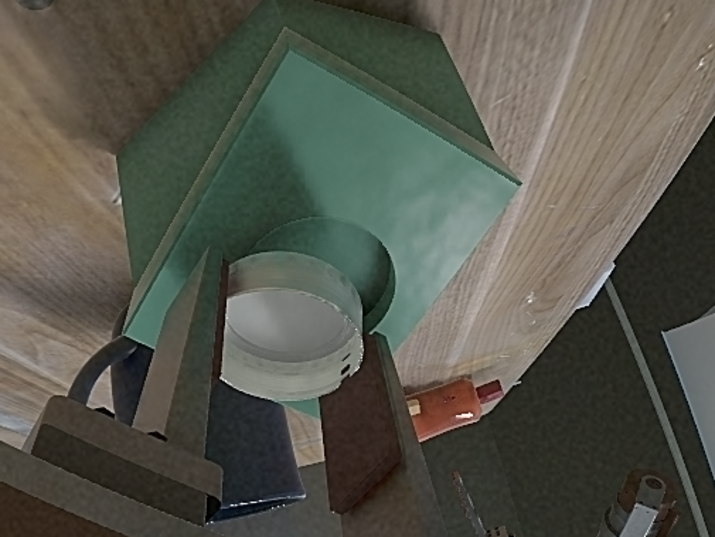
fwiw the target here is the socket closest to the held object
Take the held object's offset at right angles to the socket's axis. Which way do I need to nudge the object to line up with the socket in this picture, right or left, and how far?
Right, 8.6 mm
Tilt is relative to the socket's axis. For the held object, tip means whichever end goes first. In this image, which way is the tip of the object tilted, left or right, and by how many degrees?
Right, 8.4 degrees
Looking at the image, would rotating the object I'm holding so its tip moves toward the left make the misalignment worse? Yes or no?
No
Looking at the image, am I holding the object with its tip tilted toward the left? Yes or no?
No
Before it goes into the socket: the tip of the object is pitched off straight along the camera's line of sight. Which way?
Toward the lens
